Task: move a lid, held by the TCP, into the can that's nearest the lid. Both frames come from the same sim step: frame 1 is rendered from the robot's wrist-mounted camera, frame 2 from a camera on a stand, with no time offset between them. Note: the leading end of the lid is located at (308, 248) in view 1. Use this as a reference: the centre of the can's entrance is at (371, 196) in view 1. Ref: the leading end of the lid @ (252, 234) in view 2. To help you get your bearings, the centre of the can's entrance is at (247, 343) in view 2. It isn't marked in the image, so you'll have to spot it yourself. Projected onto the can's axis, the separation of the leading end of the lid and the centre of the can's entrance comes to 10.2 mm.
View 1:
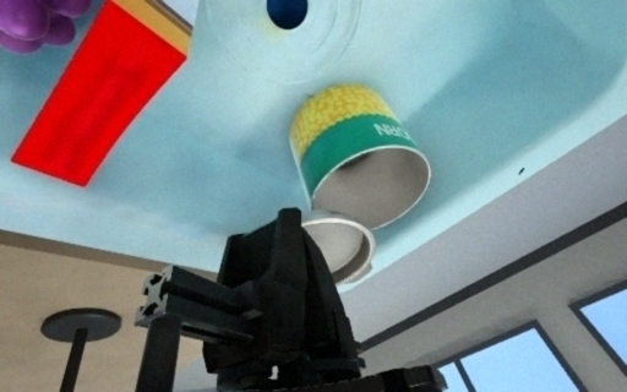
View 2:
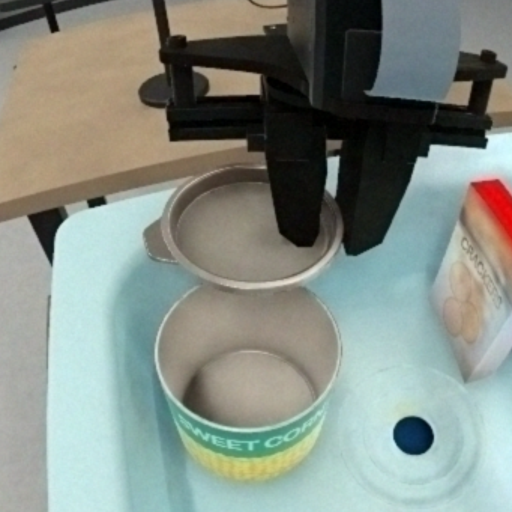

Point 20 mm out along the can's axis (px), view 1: (388, 229)
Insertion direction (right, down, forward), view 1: [-0.24, -0.72, 0.65]
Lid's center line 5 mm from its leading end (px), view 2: (252, 224)
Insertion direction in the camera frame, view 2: [0.15, 0.64, 0.76]
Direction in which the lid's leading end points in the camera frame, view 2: [0.10, 0.62, 0.77]
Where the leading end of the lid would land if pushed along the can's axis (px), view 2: (253, 254)
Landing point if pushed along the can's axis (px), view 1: (303, 231)
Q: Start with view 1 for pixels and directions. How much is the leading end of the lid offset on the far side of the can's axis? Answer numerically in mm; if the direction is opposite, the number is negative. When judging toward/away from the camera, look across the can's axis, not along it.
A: 8
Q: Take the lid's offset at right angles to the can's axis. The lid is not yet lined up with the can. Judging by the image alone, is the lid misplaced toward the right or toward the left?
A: Toward the left
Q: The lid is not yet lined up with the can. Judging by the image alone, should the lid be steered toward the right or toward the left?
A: Toward the right
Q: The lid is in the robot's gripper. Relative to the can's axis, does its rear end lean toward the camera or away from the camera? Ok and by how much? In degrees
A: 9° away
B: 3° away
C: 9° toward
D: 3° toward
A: D
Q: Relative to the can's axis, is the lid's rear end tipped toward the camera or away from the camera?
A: Toward
